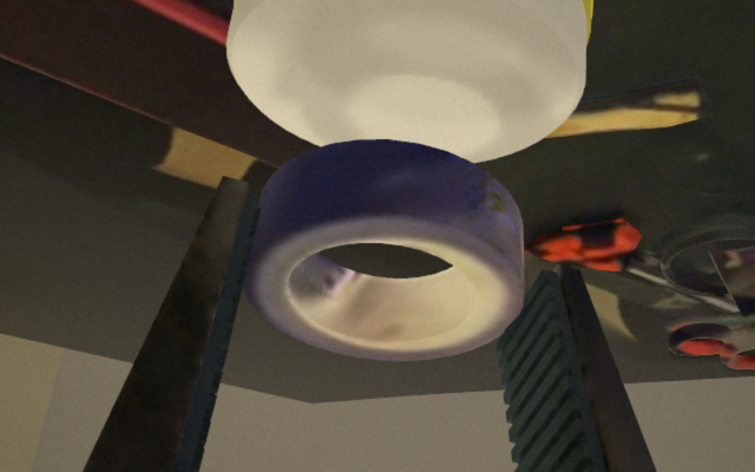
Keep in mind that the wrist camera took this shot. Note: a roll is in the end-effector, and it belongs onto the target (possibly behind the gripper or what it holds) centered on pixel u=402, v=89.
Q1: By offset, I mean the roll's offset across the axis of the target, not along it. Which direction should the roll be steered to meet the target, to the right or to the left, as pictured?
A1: It should be steered to the left.

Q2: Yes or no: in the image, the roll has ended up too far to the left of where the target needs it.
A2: No

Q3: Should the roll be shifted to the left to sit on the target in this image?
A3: Yes

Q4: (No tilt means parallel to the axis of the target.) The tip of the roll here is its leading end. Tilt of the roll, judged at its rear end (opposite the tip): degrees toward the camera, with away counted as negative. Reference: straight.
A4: 15°

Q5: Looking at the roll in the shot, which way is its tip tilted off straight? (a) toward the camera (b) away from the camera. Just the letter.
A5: b

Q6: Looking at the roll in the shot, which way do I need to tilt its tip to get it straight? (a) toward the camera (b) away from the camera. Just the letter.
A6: a

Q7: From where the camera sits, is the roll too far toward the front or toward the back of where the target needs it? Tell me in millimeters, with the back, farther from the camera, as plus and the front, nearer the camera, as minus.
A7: +6 mm
